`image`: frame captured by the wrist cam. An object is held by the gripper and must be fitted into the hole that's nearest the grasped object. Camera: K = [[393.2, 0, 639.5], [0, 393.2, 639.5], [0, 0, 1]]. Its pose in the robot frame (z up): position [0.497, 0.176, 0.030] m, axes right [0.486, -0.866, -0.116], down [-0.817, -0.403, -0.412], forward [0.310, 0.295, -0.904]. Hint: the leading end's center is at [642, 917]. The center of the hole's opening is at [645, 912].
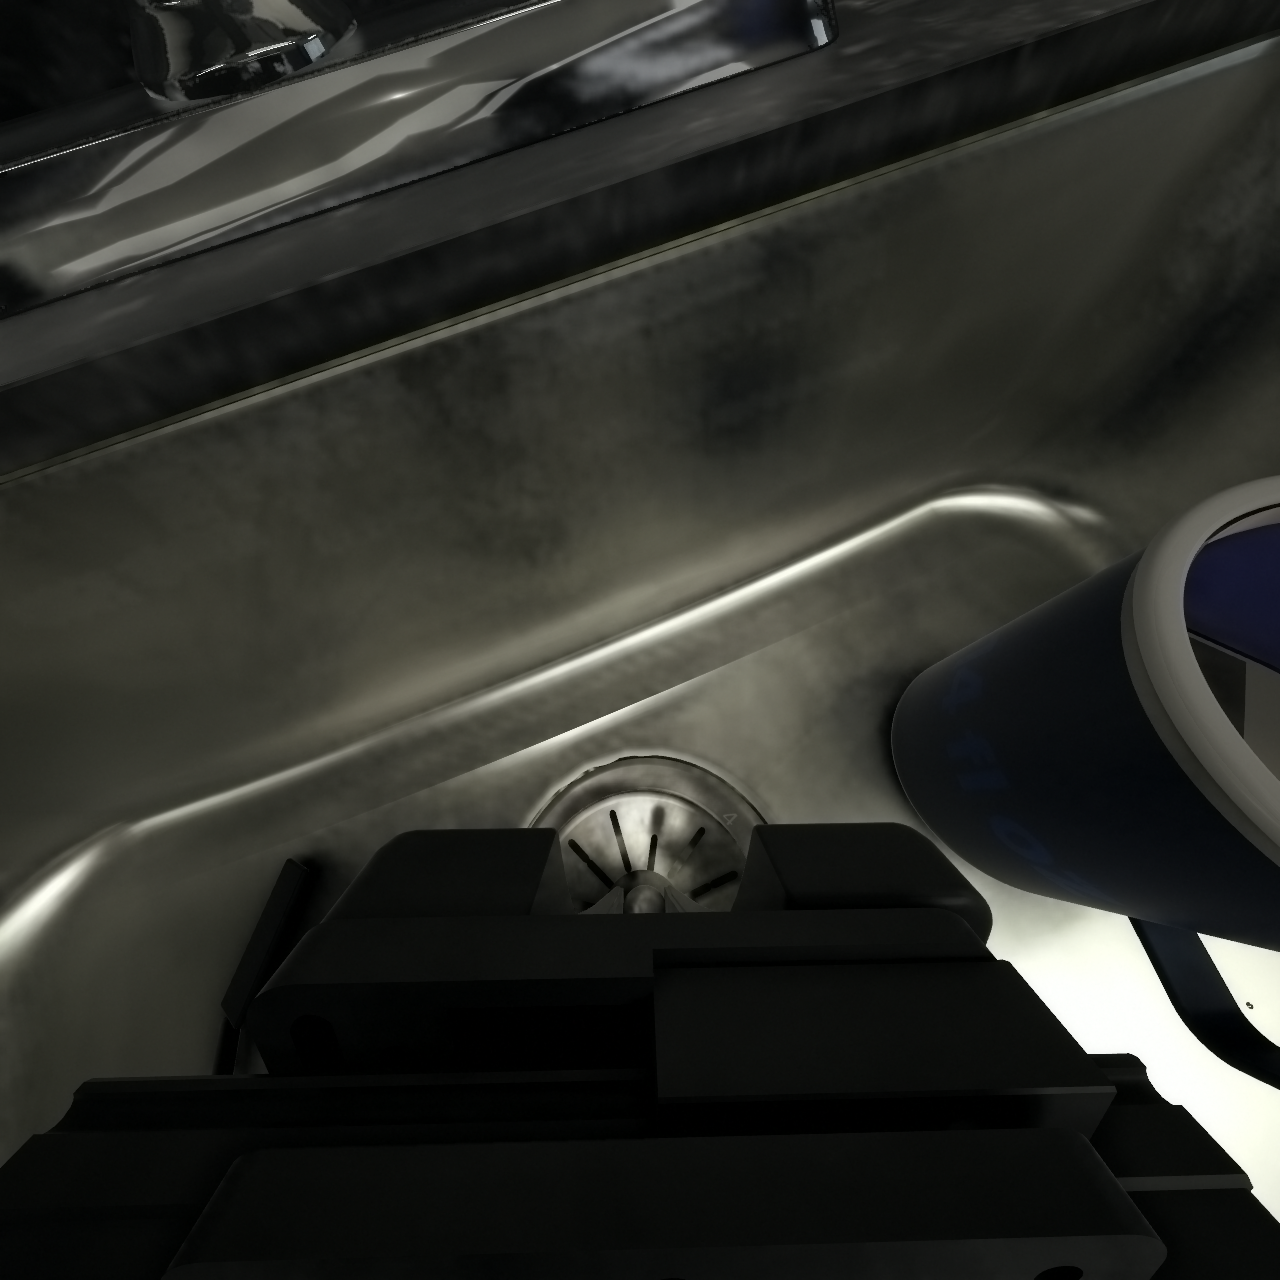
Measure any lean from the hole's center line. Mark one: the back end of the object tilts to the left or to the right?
right
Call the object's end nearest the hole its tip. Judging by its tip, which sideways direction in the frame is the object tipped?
Left
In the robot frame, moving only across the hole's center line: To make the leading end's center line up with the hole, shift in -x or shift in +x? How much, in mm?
+x, 0.5 mm
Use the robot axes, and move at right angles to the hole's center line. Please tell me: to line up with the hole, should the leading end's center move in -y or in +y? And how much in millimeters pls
-y, 0.3 mm
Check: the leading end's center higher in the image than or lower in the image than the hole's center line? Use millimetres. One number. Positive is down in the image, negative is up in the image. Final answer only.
0.3
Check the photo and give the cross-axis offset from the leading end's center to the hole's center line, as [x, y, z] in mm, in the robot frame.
[0.5, -0.3, 0.0]
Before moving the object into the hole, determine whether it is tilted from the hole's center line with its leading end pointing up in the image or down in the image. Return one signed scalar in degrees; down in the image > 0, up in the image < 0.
13.2
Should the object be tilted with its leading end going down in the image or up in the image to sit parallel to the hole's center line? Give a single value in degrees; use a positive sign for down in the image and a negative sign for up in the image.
-13.2
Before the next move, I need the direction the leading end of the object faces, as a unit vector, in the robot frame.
[-0.27, 0.01, -0.96]
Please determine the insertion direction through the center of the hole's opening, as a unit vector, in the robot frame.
[0.00, 0.00, -1.00]
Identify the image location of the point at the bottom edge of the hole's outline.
[646, 1139]
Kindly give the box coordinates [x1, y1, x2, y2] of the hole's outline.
[493, 752, 811, 1139]
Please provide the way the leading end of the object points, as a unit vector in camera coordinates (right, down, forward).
[-0.03, 0.61, 0.79]
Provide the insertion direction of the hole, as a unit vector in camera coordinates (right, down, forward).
[0.12, 0.41, 0.90]
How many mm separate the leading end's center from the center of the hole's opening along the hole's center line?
Can't tell exactly when looking along the axis: about 0 to 11 mm. A look from the side would help.
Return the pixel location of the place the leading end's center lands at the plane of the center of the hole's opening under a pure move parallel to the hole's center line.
[644, 913]
